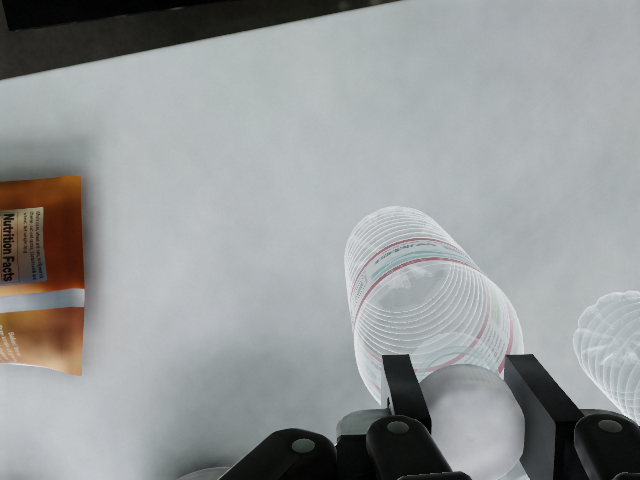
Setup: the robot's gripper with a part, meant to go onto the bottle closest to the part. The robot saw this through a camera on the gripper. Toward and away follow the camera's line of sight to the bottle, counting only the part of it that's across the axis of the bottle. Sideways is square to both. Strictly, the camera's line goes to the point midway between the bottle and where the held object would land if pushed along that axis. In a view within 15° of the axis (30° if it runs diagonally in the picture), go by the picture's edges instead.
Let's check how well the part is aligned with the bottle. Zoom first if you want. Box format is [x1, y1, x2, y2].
[320, 150, 630, 460]
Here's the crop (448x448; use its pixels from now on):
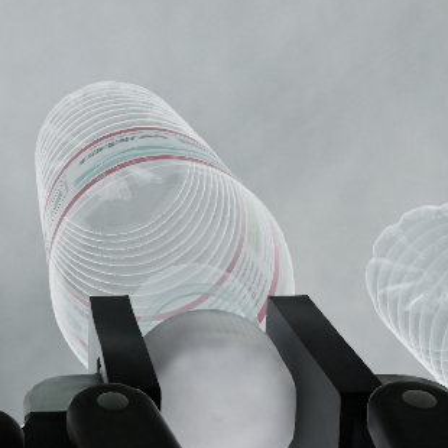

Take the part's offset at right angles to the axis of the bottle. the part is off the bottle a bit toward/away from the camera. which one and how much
toward, 15.5 mm

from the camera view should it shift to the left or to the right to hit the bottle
to the right

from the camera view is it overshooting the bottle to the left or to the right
to the left

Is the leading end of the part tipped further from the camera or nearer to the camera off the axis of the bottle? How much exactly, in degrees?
Further, 1.0 degrees

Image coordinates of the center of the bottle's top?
[198, 345]

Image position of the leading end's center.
[203, 382]

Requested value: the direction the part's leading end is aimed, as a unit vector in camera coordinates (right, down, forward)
[0.01, -0.21, 0.98]

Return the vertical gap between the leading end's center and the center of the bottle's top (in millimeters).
40.8 mm
